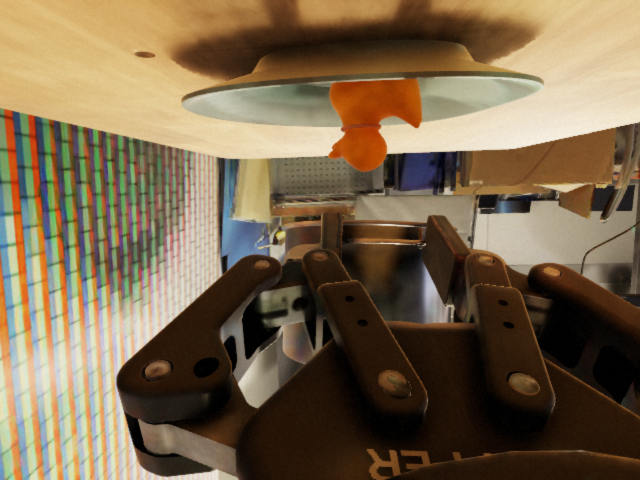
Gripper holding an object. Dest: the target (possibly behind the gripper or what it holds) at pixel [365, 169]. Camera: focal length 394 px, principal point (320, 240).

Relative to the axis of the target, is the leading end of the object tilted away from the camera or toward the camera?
Away

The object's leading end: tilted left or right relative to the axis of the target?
Right
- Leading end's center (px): (366, 228)
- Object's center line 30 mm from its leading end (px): (366, 281)
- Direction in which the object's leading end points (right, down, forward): [0.02, -1.00, 0.05]

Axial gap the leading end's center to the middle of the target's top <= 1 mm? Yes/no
No
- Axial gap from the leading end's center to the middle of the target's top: 33 mm
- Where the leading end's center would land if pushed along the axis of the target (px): (365, 169)
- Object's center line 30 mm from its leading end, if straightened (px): (367, 280)
